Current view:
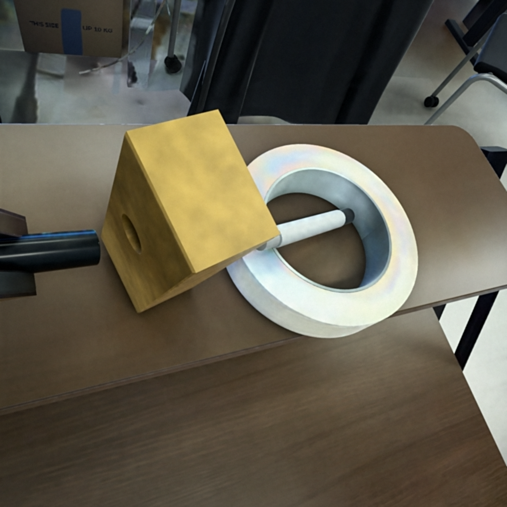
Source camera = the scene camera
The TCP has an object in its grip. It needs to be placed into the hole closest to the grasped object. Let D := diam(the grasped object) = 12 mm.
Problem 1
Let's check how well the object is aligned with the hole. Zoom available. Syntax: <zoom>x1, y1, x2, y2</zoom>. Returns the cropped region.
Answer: <zoom>0, 120, 240, 360</zoom>
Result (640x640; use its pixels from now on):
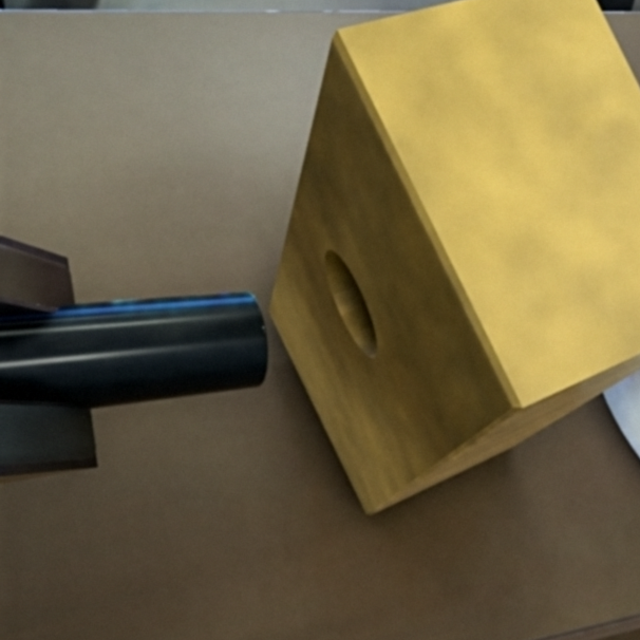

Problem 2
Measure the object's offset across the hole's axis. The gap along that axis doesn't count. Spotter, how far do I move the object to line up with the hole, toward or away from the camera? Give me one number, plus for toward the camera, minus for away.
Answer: -2.3 mm

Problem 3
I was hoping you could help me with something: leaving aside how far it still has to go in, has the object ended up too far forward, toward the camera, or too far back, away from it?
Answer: forward

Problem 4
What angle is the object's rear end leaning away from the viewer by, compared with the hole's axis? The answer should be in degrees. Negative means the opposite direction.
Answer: -8

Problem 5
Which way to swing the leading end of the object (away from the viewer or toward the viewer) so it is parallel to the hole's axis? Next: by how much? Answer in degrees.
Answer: 8 degrees toward

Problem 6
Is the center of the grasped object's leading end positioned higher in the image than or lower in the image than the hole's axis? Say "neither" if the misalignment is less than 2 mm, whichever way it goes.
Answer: neither

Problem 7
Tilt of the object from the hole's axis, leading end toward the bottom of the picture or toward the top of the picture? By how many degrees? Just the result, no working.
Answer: 15 degrees down

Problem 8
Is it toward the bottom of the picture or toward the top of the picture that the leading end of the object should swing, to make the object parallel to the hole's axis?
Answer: Up
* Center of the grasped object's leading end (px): (253, 339)
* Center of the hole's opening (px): (350, 304)
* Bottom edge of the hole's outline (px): (373, 357)
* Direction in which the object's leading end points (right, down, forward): [0.78, -0.12, 0.62]
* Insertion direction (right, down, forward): [0.80, -0.38, 0.48]
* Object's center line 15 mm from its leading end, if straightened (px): (126, 386)
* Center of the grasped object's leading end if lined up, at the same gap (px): (251, 341)
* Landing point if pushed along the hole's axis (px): (354, 301)
